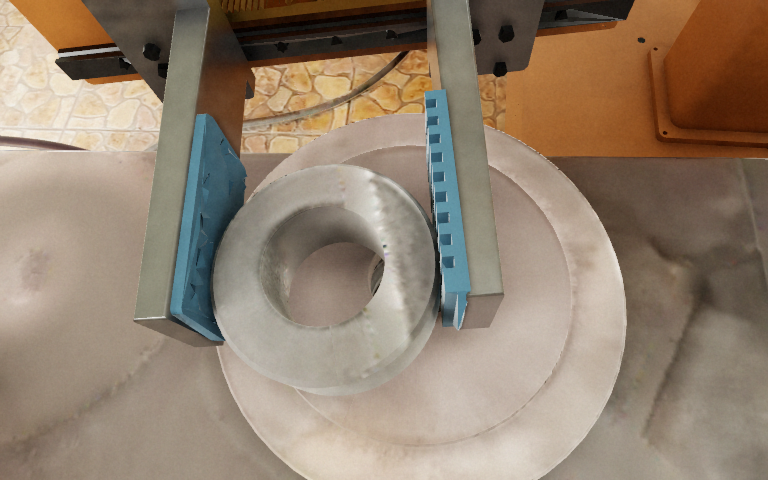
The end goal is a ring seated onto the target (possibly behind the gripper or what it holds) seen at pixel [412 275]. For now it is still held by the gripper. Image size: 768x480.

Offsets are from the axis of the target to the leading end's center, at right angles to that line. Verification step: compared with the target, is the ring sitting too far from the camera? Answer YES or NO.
NO

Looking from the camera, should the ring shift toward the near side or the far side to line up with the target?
Far side

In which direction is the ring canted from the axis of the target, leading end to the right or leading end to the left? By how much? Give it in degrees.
1° right

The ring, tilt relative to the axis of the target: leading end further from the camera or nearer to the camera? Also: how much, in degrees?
0°

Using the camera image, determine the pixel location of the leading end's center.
(341, 291)

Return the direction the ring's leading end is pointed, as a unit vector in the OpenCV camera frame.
[0.10, 0.39, 0.92]

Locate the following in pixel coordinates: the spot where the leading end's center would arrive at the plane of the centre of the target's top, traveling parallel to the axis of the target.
(353, 313)
